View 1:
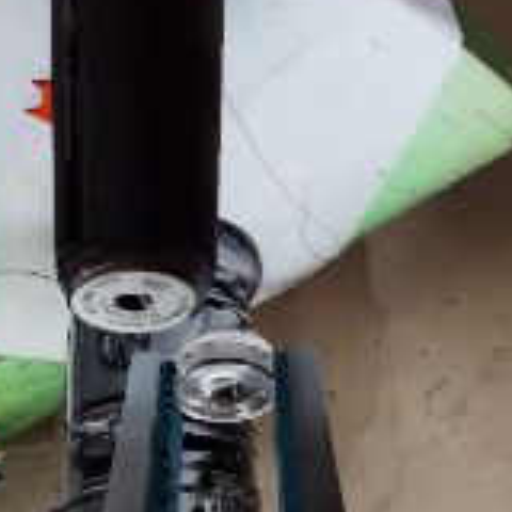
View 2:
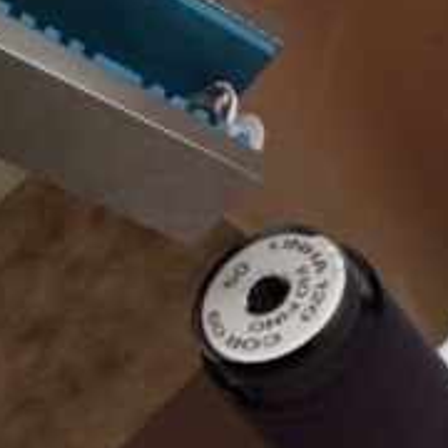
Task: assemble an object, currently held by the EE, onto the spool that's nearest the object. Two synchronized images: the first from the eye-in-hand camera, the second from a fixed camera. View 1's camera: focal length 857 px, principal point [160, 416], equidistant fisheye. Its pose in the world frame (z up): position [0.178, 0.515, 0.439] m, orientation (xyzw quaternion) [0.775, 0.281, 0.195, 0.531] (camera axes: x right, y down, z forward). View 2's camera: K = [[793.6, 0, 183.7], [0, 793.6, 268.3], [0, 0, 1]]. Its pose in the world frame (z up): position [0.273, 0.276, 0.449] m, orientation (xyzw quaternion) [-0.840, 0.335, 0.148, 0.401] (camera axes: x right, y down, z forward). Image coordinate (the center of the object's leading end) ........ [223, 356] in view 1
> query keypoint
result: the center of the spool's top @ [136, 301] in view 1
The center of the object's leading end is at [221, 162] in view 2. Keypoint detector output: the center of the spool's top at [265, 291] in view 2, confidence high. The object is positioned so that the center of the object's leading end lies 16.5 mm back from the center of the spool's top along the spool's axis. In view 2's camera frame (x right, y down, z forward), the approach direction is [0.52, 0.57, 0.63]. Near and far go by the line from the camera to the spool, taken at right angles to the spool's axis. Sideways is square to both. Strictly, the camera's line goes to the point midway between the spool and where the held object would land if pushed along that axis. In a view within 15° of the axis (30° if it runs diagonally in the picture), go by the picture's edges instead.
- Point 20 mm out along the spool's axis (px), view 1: [135, 382]
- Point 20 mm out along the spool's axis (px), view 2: [211, 226]
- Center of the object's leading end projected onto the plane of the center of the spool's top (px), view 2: [261, 216]
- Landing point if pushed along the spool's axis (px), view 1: [221, 289]

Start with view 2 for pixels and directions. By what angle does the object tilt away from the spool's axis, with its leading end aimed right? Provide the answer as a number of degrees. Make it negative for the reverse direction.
+10

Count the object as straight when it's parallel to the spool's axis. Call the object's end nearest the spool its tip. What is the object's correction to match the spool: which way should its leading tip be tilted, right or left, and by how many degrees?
Left, 10 degrees

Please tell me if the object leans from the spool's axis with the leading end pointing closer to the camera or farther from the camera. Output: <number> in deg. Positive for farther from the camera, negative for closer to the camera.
-7

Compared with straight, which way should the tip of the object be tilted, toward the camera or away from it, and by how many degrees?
Away from the camera, 7°

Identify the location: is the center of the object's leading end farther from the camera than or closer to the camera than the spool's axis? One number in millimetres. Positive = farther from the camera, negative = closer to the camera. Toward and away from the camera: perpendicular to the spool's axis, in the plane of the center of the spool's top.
+18.0

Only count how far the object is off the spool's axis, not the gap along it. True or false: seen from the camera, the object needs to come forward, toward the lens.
True

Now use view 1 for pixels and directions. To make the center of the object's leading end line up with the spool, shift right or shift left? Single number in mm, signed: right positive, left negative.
-19.1

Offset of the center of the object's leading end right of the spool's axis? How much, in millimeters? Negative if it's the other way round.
+19.1
